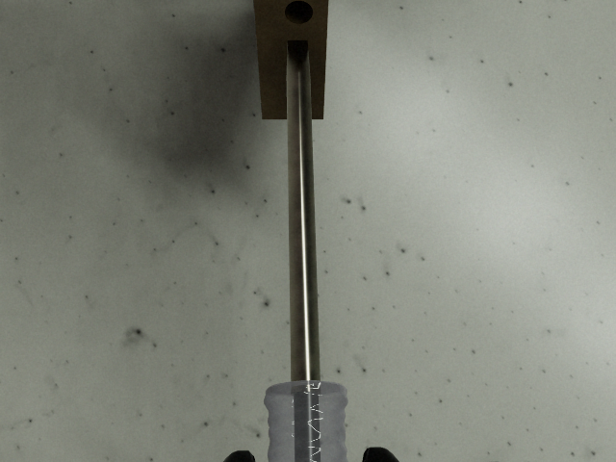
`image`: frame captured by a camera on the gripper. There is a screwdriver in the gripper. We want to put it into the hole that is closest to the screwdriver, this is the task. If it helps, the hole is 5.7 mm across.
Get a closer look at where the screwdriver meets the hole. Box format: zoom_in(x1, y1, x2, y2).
zoom_in(170, 0, 400, 230)
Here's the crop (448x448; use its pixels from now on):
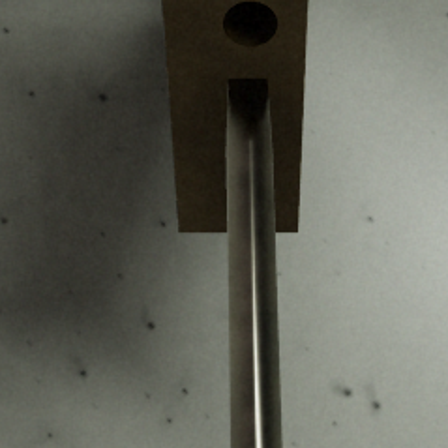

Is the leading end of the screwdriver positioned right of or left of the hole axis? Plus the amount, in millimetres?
left, 0.3 mm

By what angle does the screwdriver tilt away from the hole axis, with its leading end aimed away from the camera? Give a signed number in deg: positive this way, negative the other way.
-8

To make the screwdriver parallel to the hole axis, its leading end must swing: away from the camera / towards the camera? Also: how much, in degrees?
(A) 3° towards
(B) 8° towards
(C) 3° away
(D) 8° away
D

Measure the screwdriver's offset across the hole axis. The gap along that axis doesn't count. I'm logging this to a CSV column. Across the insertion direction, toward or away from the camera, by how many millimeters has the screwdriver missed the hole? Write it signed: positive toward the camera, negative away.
-5.3

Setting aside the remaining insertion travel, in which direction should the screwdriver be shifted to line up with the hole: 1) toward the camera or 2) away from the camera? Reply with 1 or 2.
1

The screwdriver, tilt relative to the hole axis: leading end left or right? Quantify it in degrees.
left, 1°

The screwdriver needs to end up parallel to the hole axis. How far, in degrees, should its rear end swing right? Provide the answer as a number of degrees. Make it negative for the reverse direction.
-1

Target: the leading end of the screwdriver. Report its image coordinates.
(247, 80)

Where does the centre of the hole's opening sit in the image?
(250, 24)

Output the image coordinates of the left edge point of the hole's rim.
(222, 24)

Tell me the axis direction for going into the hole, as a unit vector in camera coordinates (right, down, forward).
[-0.01, -0.84, 0.54]

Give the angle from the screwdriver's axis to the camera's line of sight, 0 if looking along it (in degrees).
49°

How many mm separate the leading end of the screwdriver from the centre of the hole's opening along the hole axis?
2.3 mm

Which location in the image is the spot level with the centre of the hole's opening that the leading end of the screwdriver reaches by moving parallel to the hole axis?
(247, 65)

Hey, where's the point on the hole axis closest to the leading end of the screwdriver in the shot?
(250, 39)

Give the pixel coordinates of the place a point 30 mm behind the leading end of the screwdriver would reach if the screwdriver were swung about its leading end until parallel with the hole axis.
(247, 299)
